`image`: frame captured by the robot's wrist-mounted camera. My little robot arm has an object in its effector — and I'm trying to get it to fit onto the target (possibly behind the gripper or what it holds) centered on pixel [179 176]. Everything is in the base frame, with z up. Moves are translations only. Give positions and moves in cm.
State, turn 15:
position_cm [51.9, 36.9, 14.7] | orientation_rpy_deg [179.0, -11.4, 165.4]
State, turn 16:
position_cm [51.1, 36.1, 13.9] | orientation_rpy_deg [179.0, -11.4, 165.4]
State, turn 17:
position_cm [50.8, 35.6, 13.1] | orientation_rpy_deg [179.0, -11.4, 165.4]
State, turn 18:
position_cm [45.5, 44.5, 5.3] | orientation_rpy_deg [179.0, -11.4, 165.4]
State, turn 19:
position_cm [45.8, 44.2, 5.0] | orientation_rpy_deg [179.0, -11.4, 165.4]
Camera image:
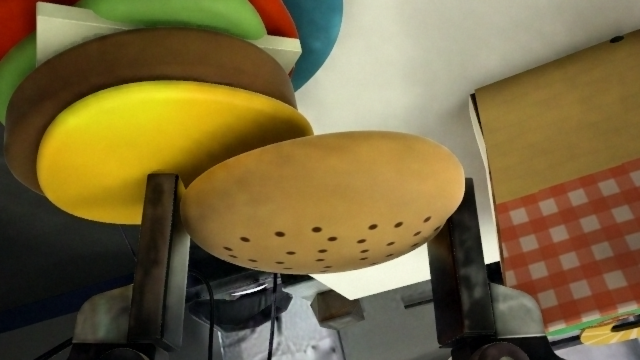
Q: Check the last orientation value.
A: [179.0, -11.4, 165.4]
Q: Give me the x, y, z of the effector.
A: [45.8, 44.2, 5.0]
